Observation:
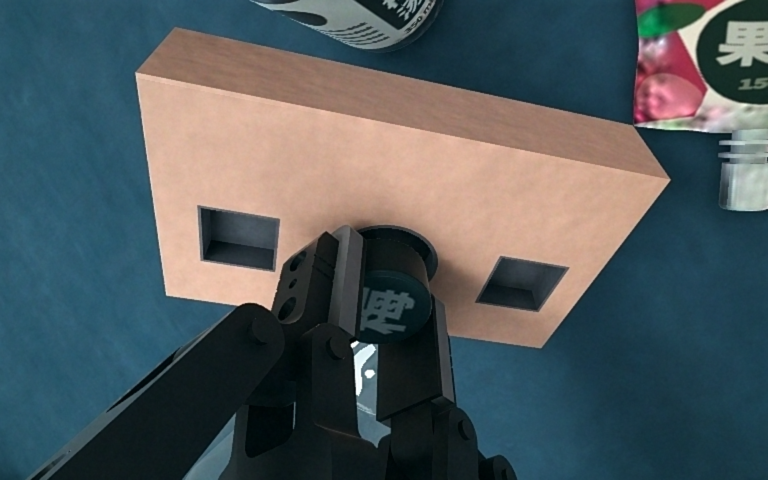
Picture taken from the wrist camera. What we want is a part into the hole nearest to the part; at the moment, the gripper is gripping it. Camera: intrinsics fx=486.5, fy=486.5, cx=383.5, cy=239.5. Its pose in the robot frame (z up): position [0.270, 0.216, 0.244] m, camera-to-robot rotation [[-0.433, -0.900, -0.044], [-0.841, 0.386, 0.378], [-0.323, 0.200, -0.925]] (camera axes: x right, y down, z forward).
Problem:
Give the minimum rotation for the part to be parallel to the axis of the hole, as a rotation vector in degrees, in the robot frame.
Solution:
[-5, -3, -3]
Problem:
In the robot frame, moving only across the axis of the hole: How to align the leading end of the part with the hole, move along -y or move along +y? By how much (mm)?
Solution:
1.8 mm -y
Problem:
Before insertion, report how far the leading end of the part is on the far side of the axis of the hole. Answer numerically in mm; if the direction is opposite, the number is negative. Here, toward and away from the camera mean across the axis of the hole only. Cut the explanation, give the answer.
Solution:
-0.2
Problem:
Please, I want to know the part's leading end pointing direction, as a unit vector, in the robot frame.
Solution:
[0.54, 0.10, -0.84]
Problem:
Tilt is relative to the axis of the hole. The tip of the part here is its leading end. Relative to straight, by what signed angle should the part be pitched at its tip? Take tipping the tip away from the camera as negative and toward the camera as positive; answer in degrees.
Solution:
+5°
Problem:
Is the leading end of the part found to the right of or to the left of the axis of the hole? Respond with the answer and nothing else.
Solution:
Left
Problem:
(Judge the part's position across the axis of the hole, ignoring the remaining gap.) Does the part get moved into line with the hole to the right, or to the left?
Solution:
right
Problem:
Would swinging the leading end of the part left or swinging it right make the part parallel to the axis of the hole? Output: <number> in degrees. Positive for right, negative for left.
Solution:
3
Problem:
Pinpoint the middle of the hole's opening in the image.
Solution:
[385, 264]
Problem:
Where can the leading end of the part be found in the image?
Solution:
[377, 276]
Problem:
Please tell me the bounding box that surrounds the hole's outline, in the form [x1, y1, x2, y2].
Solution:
[336, 228, 433, 295]
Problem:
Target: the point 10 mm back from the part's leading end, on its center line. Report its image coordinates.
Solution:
[379, 299]
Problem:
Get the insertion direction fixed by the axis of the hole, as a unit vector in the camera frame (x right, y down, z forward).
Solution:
[0.01, -0.69, 0.73]
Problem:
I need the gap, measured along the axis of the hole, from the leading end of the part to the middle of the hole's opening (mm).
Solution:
5.4
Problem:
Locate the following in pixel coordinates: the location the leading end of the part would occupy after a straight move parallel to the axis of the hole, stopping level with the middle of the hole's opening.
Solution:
[378, 263]
